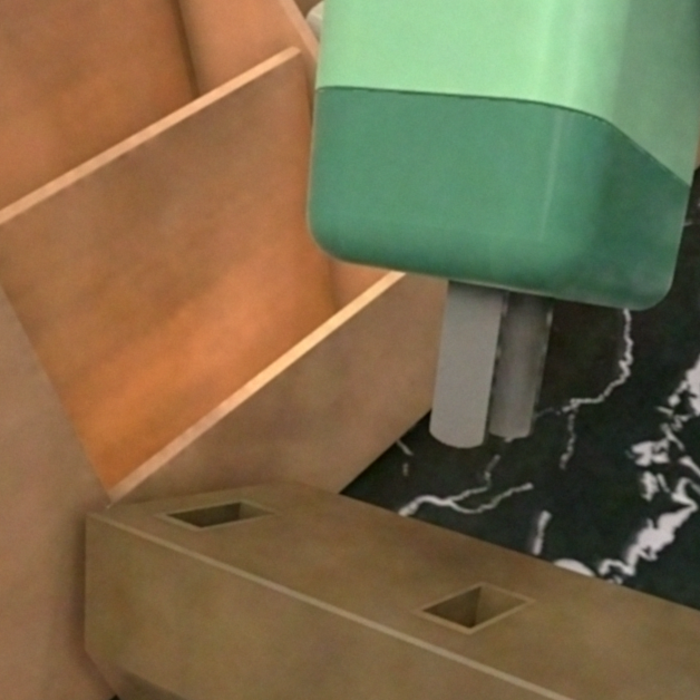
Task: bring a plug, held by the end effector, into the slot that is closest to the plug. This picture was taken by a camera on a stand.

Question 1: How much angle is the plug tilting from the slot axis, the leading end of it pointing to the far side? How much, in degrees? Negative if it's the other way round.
-1

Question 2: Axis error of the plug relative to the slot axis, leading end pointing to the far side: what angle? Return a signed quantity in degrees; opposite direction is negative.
-1

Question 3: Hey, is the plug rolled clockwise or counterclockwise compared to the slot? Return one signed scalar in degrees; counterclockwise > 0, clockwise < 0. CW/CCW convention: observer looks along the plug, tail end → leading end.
5

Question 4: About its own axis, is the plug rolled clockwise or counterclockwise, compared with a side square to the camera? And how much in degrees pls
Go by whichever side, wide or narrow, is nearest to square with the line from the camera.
Clockwise, 24 degrees

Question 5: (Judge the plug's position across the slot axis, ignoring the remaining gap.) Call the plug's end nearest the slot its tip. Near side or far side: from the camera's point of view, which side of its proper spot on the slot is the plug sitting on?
Near side

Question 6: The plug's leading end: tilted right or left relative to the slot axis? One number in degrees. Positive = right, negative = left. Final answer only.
1
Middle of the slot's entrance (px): [476, 605]
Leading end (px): [482, 441]
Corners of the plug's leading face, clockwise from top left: [427, 440], [483, 431], [532, 441], [481, 452]
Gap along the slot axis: 22.2 mm
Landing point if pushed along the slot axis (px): [452, 625]
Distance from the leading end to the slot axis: 8.7 mm
